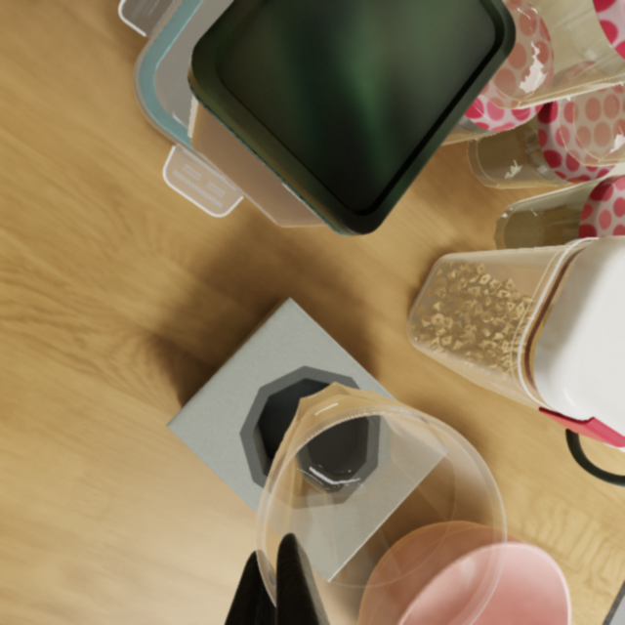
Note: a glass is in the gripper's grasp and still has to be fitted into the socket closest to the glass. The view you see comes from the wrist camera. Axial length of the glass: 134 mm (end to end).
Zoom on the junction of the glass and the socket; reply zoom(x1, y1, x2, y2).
zoom(210, 320, 500, 610)
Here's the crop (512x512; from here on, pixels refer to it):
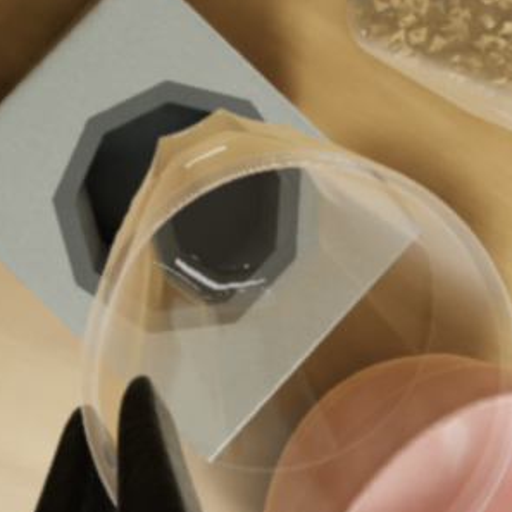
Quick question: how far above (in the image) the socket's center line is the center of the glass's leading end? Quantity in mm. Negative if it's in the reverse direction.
1.1
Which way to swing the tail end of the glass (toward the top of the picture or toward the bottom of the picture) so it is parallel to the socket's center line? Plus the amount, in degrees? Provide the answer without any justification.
0.0°
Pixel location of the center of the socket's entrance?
(179, 207)
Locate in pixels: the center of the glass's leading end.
(229, 204)
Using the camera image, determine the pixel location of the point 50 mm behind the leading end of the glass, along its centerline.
(247, 246)
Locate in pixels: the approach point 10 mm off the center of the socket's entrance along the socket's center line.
(180, 214)
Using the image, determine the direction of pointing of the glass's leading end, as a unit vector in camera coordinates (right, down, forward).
[-0.04, 0.04, 1.00]
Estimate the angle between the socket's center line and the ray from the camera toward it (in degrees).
13.9°
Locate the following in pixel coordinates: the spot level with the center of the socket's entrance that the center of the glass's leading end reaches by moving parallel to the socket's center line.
(229, 203)
